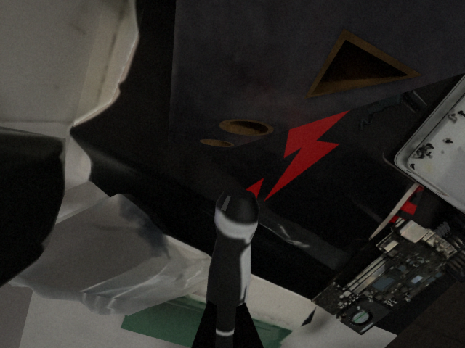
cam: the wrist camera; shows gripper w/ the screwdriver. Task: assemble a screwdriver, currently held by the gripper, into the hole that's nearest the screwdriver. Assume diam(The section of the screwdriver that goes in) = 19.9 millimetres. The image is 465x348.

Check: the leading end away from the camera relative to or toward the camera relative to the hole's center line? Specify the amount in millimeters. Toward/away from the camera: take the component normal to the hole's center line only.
9.1 mm toward
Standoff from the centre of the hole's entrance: 31.8 mm
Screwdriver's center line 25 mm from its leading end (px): [233, 242]

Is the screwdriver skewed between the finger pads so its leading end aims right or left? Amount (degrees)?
2.6° right
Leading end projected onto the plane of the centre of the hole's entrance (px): [246, 122]
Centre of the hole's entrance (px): [246, 128]

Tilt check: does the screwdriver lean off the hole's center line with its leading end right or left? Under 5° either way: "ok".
ok

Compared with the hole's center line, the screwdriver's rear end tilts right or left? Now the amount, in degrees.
0.8° left

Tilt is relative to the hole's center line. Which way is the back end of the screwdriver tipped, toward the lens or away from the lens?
Away from the lens

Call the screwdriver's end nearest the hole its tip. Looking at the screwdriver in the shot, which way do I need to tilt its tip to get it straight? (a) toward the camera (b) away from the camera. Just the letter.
b
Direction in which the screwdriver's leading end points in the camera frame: [0.11, -0.97, -0.20]
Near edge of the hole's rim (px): [246, 121]
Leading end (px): [239, 193]
